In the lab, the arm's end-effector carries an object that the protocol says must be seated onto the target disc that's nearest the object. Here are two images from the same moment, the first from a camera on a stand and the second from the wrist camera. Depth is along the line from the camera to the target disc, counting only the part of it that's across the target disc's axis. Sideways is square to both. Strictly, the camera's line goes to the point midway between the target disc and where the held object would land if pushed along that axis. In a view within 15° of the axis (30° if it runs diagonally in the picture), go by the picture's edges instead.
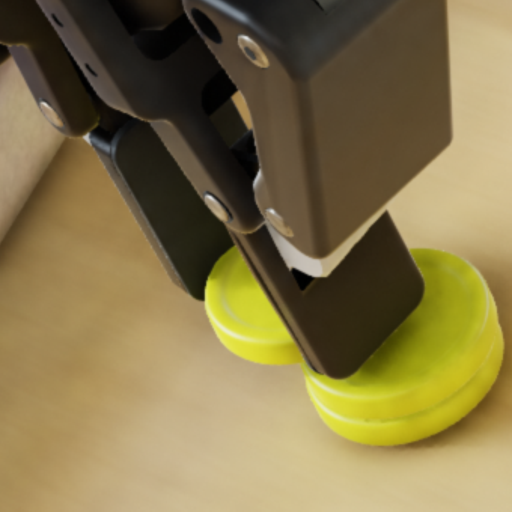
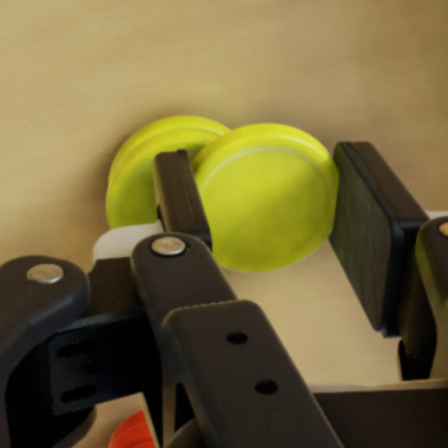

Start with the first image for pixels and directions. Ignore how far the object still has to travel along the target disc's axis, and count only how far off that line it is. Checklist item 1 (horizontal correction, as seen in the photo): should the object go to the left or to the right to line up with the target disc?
Right

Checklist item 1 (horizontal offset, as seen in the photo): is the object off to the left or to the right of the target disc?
Left

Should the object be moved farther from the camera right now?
No

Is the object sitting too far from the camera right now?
Yes

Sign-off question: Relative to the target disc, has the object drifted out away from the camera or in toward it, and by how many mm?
Out away from the camera, 12 mm

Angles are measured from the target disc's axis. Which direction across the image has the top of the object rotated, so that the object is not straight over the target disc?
Right

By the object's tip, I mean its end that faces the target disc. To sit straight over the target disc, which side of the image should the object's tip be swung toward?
Right

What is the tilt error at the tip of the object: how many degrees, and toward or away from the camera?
2° toward the camera

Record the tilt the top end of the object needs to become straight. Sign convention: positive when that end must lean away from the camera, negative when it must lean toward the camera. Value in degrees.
-2°
